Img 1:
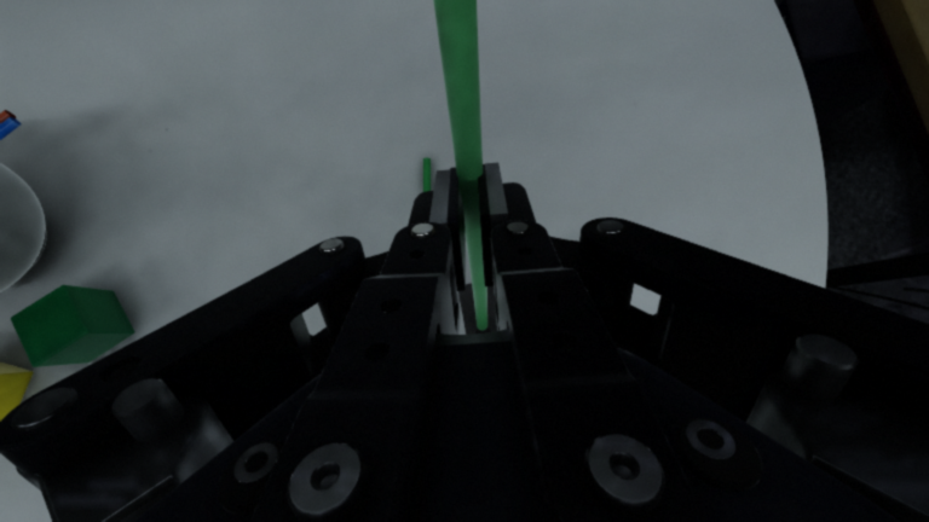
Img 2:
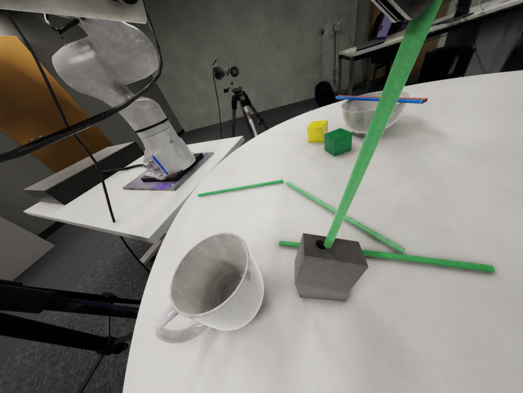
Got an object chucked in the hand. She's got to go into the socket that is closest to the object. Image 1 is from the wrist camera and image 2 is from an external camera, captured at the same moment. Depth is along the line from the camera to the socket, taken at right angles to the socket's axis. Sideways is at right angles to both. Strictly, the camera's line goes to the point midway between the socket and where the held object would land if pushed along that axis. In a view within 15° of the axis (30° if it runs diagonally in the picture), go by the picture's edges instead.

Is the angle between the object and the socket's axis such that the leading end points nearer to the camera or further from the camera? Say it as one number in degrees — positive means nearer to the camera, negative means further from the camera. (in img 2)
-8.2
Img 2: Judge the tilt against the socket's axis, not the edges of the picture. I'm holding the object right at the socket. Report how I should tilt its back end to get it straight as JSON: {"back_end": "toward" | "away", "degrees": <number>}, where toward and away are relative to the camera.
{"back_end": "away", "degrees": 8.2}
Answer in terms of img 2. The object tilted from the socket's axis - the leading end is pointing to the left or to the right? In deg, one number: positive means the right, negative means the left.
1.2
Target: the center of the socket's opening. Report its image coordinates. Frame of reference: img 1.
(483, 334)
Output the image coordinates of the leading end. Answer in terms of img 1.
(482, 325)
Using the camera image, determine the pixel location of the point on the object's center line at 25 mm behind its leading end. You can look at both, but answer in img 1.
(481, 315)
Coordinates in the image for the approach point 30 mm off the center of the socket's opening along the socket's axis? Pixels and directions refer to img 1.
(476, 320)
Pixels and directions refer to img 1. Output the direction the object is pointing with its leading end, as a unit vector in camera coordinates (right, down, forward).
[0.06, 0.40, 0.91]
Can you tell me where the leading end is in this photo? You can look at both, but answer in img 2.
(327, 245)
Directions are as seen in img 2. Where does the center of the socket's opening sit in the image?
(321, 244)
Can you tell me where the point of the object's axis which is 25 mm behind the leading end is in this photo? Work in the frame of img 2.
(333, 230)
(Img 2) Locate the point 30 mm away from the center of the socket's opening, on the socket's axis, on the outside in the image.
(329, 224)
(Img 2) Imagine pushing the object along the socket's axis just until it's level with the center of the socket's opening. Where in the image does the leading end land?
(327, 245)
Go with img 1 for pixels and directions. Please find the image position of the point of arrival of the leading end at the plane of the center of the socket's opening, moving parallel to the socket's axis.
(482, 325)
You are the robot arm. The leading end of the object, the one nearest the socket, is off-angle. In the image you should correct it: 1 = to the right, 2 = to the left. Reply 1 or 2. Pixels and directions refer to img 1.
1
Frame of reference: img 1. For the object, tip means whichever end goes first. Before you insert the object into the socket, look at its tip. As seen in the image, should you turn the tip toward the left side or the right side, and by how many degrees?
The right side, 5.4 degrees
